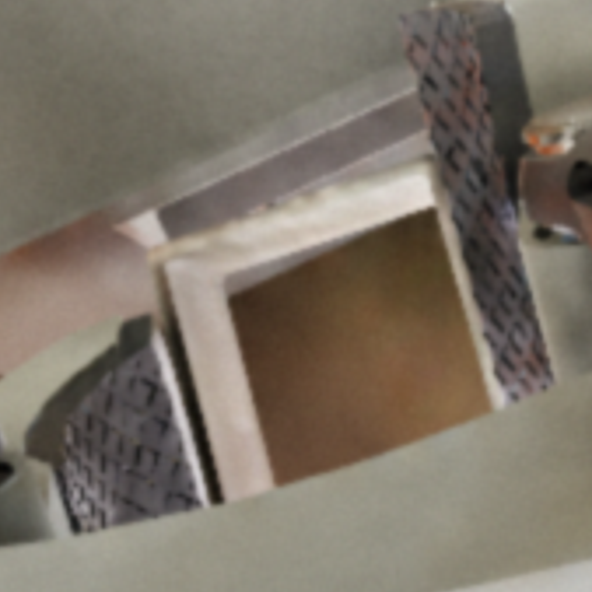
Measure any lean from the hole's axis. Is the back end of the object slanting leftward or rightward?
It slants leftward.

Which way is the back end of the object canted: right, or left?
It's canted left.

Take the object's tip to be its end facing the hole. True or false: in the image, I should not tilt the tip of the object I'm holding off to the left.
False
